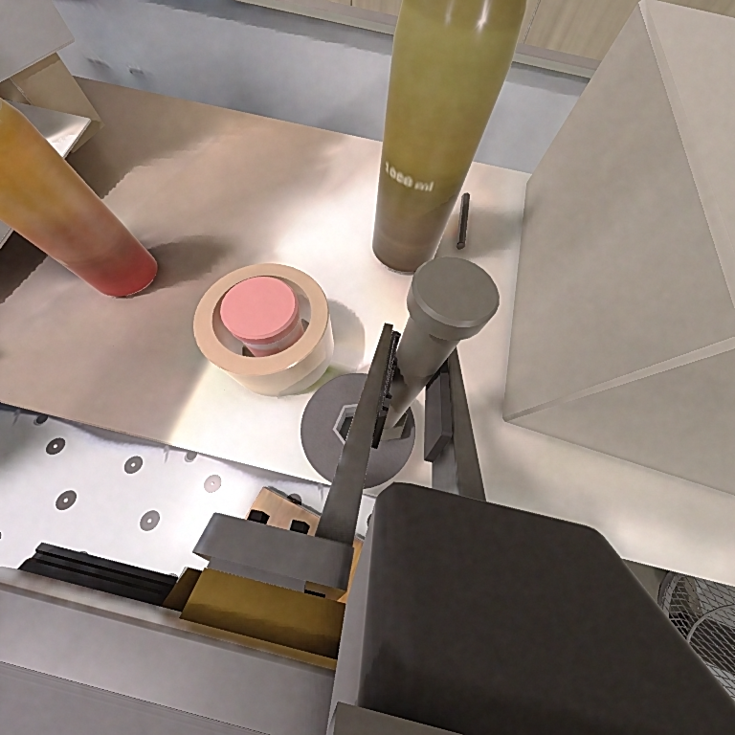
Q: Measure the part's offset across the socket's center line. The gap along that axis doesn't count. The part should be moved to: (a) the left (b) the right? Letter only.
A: a
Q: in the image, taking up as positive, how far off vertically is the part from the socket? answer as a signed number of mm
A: +3 mm
